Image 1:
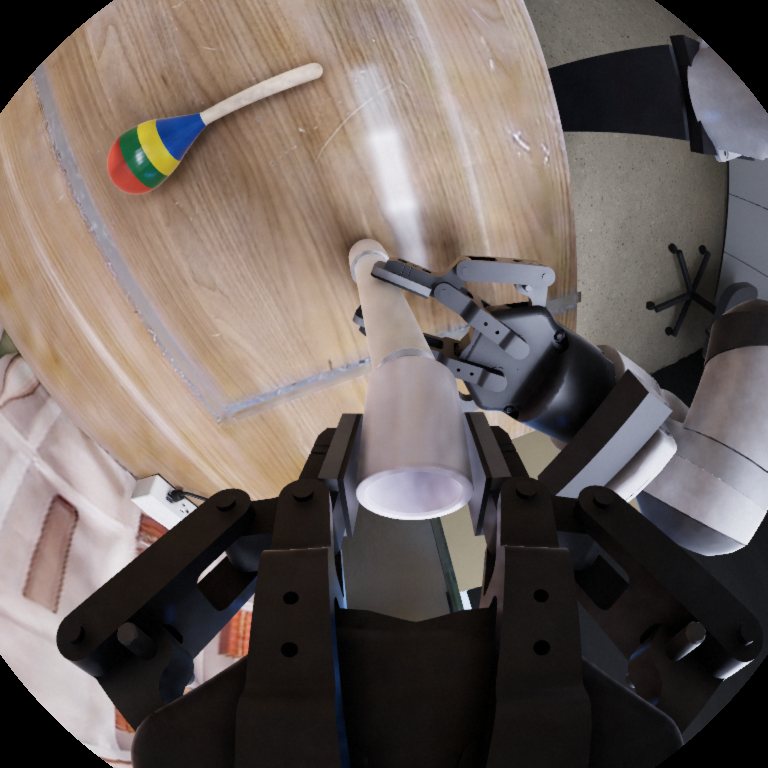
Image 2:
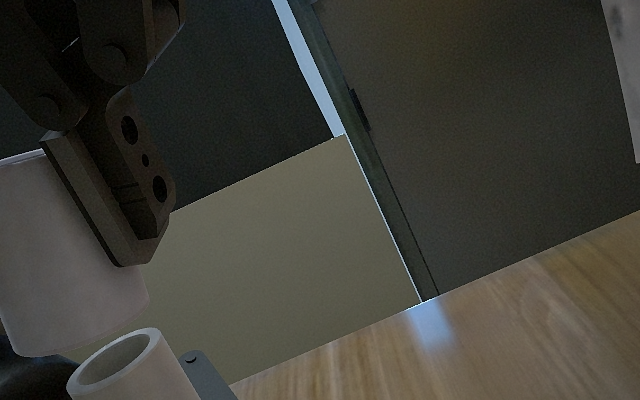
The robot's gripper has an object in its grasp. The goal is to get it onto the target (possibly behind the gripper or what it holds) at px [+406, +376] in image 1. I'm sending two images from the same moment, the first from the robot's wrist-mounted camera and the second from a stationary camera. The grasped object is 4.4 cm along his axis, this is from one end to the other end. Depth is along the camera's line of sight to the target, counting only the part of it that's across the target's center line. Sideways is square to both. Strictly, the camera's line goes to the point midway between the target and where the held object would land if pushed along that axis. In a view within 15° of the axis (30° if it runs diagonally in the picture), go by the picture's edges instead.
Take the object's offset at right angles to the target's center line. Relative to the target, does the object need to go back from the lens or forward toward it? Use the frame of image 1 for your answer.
Back from the lens, 2.9 mm.
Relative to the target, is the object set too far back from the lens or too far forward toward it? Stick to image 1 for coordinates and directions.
Too far forward toward the lens, 2.9 mm.
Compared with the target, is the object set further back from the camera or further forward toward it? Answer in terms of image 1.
Further forward
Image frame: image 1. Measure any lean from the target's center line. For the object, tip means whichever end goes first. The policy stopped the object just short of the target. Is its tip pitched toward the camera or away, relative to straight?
Its tip is pitched toward the camera.
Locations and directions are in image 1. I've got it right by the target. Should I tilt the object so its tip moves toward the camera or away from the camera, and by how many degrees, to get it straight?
Tip away from the camera, 2°
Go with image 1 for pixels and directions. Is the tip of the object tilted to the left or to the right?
The tip is tilted to the right.
